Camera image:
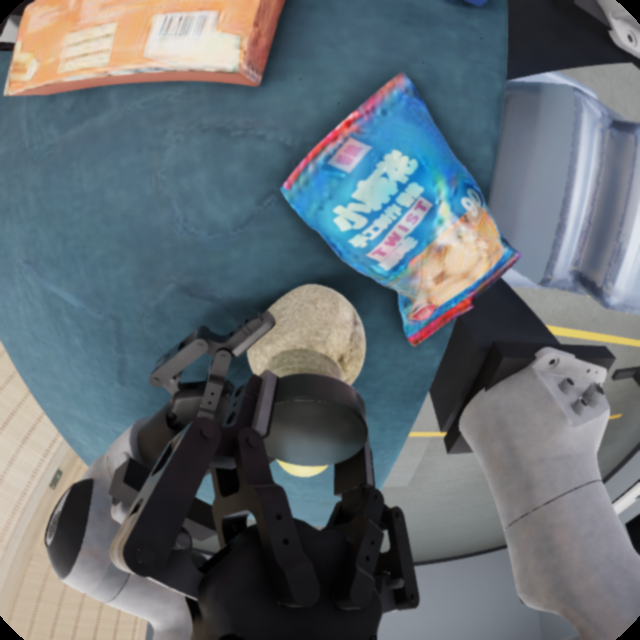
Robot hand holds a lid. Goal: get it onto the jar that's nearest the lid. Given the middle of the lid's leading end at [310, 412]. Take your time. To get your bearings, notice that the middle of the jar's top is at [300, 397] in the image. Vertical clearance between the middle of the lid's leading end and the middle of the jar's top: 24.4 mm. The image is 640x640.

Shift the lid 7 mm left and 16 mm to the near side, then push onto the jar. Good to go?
Not yet. That move goes the wrong way. Move the lid 7 mm left and 16 mm to the far side. Then push it straight on.
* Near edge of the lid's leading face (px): [315, 372]
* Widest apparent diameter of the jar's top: 85 px
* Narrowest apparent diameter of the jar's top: 55 px
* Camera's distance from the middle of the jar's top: 19.5 cm
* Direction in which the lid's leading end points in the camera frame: [0.03, -0.53, 0.85]
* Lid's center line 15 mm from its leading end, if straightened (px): [308, 434]
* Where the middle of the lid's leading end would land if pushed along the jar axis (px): [312, 381]
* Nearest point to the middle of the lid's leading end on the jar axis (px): [296, 427]
